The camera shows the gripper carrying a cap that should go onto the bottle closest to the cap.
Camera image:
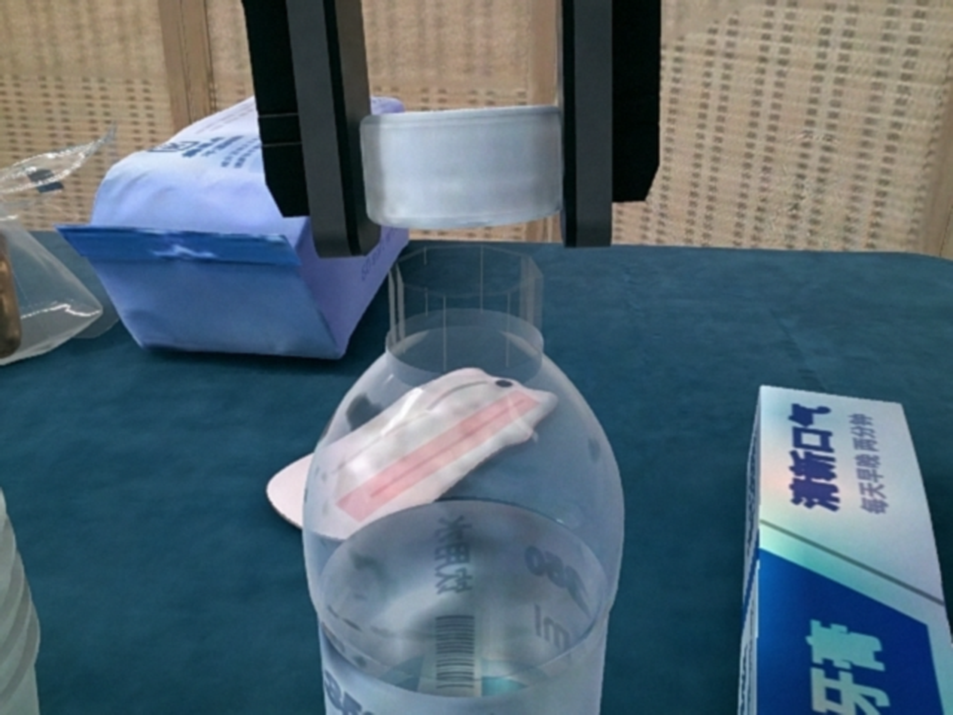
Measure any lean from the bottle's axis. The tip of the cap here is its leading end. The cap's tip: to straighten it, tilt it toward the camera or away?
Away, by 11°.

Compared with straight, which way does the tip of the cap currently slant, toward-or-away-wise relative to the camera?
Toward the camera

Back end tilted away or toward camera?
away

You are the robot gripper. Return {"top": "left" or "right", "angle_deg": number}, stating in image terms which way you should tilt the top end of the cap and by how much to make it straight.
{"top": "right", "angle_deg": 3}
